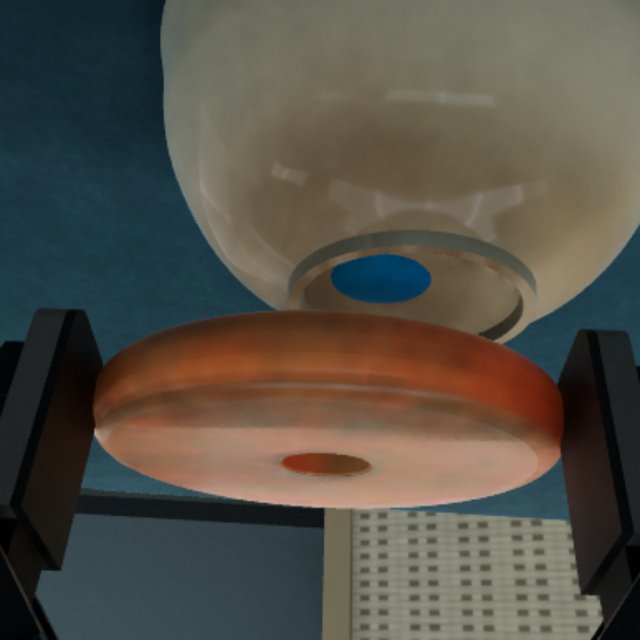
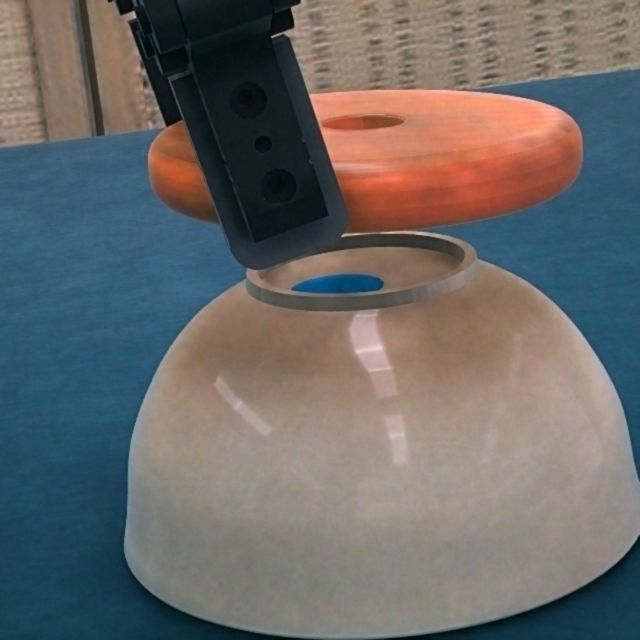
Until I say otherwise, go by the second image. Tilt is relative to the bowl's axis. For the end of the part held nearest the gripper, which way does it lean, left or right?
right
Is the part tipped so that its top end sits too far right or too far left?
right
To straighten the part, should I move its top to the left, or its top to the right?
Top to the left
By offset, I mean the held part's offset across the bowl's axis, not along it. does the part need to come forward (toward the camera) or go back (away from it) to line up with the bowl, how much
back, 15.3 mm
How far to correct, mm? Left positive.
2.4 mm
